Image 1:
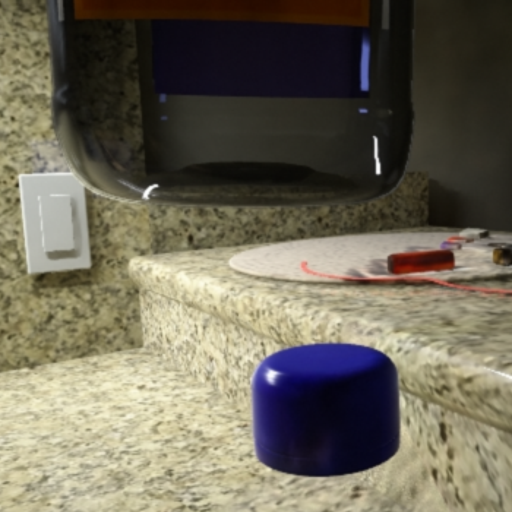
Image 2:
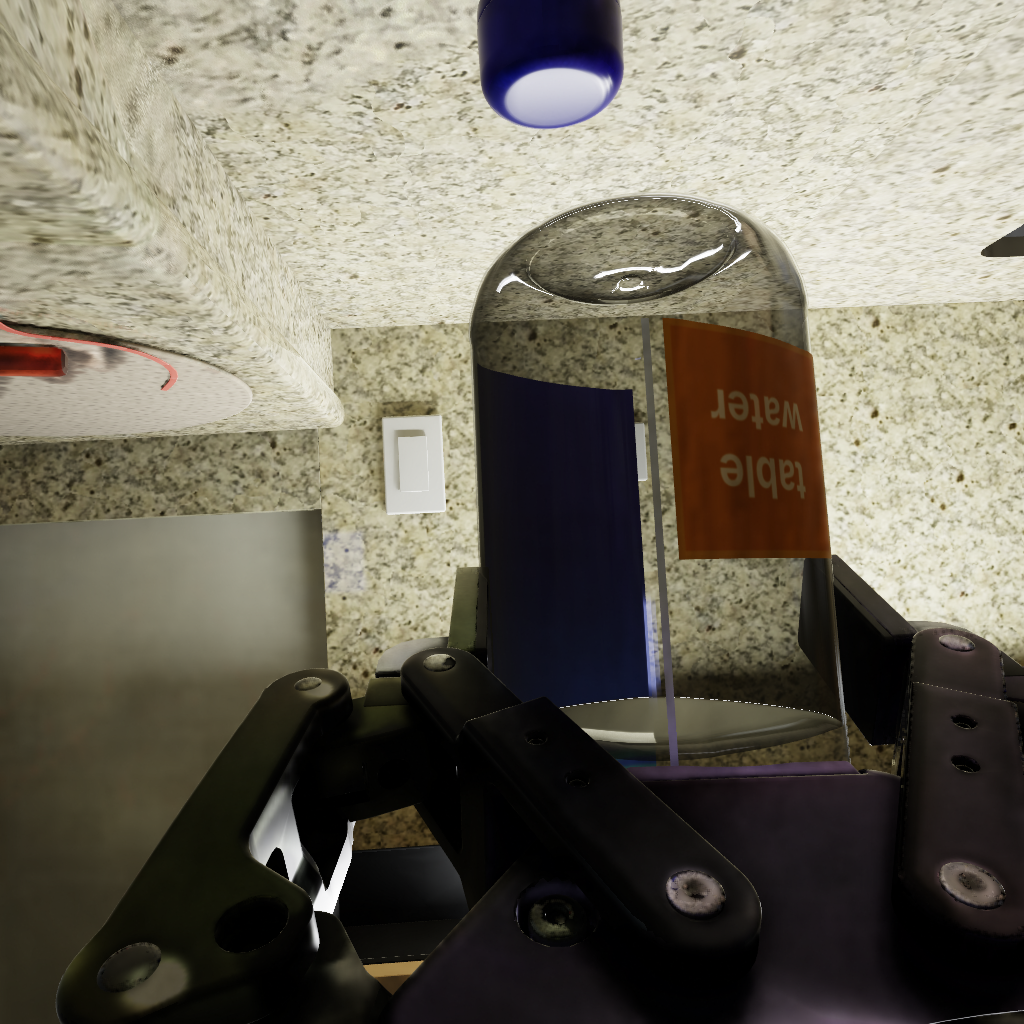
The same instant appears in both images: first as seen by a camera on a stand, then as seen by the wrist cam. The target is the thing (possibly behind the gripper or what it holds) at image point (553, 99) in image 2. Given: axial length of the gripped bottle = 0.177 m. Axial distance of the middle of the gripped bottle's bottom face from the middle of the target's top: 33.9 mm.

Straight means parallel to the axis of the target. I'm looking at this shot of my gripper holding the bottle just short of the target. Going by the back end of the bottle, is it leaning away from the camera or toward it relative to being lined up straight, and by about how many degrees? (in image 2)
Toward the camera, 4°
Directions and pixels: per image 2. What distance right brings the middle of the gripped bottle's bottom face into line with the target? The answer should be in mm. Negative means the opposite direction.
-14.1
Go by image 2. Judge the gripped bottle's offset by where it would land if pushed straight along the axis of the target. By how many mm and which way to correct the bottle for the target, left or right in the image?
14.1 mm left
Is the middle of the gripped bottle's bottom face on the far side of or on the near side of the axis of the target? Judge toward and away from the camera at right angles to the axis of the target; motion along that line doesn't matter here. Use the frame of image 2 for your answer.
Far side
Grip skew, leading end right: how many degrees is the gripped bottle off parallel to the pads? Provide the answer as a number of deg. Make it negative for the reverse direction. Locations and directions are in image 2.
0
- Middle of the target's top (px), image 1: [324, 355]
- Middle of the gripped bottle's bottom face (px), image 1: [249, 195]
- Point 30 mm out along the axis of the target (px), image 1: [318, 211]
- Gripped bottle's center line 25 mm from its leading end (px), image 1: [247, 60]
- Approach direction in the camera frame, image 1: [0.03, 0.99, 0.13]
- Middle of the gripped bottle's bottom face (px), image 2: [628, 255]
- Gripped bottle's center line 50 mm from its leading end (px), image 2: [642, 486]
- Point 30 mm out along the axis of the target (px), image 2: [561, 237]
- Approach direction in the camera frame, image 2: [-0.05, -1.00, 0.05]
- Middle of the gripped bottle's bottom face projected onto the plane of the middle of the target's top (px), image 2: [619, 101]
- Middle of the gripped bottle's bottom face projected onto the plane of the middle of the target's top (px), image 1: [258, 367]
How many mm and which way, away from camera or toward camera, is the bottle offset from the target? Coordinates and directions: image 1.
5.7 mm toward the camera.
